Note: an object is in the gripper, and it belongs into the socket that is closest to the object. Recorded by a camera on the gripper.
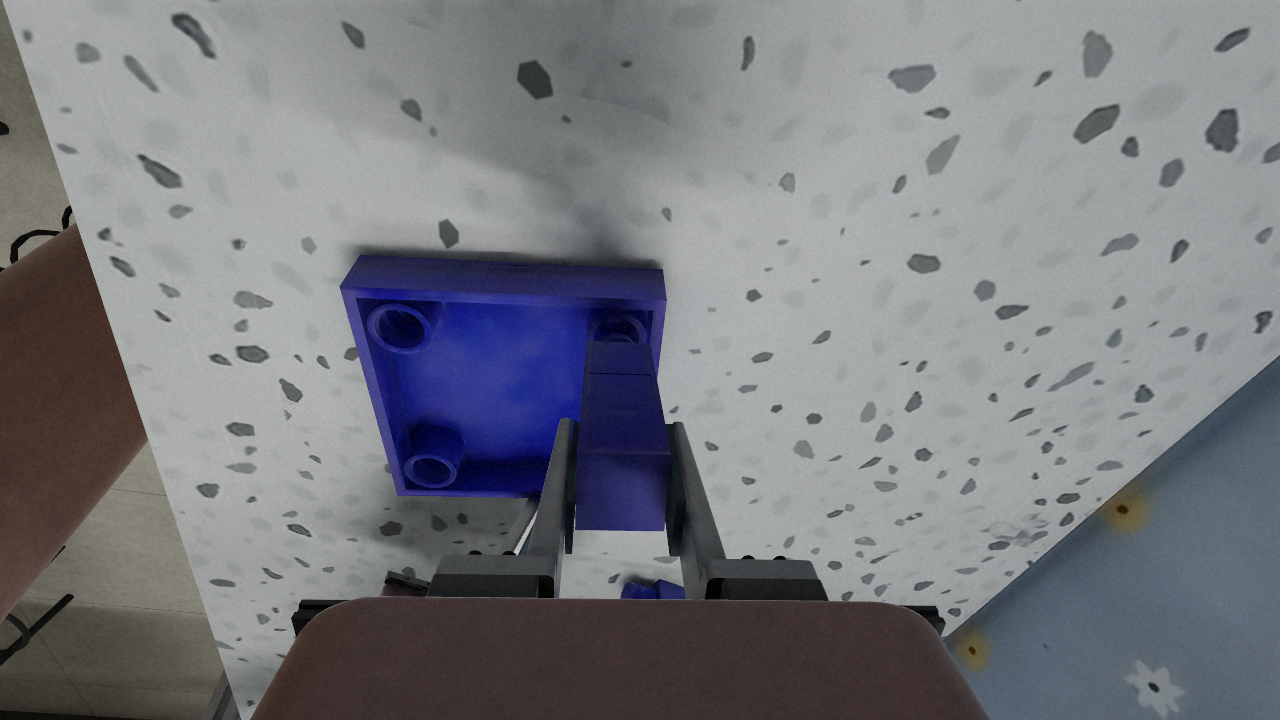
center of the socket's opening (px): (616, 337)
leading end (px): (616, 351)
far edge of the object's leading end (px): (616, 369)
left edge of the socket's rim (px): (592, 338)
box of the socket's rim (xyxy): [592, 318, 639, 356]
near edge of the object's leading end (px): (615, 332)
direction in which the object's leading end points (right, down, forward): [-0.05, -0.38, 0.92]
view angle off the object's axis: 21°
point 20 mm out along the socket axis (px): (616, 361)
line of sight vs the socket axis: 37°
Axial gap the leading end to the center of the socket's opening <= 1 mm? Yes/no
no
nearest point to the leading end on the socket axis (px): (616, 354)
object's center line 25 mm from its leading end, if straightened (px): (616, 383)
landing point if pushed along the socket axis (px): (615, 334)
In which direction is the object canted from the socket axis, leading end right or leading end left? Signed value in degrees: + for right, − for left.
-1
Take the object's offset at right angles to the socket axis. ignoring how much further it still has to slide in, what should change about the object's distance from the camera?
make it farther
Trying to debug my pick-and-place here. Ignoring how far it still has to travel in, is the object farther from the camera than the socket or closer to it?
Closer
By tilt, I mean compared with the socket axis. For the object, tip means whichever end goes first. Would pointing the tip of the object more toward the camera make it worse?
No
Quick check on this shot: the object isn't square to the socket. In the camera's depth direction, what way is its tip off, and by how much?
Away from the camera, 17°
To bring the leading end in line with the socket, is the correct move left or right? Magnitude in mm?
0 mm
